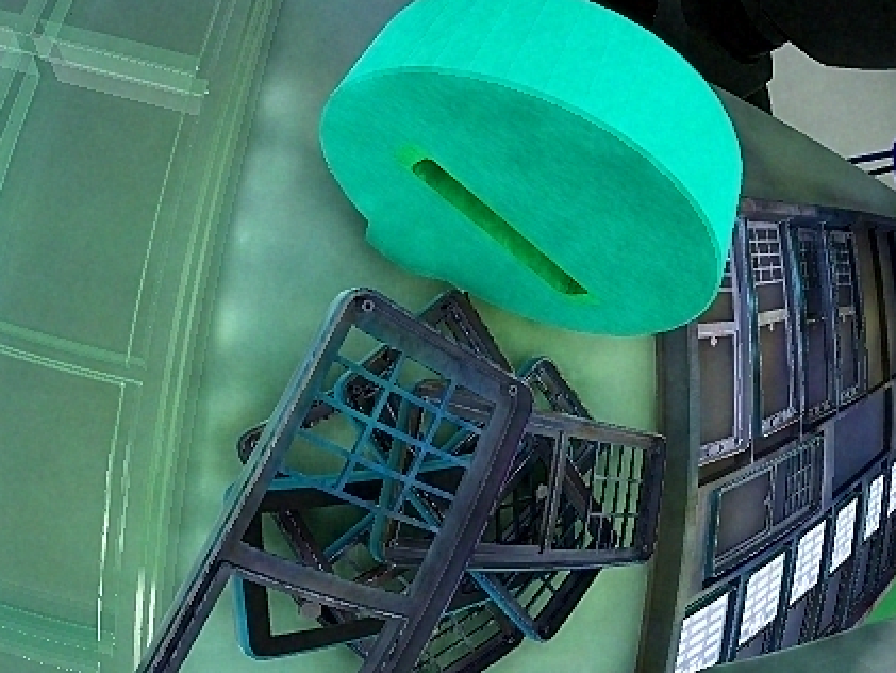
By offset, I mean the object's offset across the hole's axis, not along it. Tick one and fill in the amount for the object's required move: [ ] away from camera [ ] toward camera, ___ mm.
Away from camera, 5.2 mm
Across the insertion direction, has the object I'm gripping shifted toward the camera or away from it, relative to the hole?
It has shifted toward the camera.
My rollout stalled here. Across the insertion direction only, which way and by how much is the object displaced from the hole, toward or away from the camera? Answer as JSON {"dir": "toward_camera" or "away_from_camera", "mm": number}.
{"dir": "toward_camera", "mm": 5.2}
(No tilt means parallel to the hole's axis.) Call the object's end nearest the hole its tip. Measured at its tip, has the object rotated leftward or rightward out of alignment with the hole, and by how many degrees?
Leftward, 5°
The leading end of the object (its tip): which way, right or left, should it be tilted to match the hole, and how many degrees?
Right, 5°
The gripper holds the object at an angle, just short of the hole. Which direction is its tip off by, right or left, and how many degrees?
Left, 5 degrees
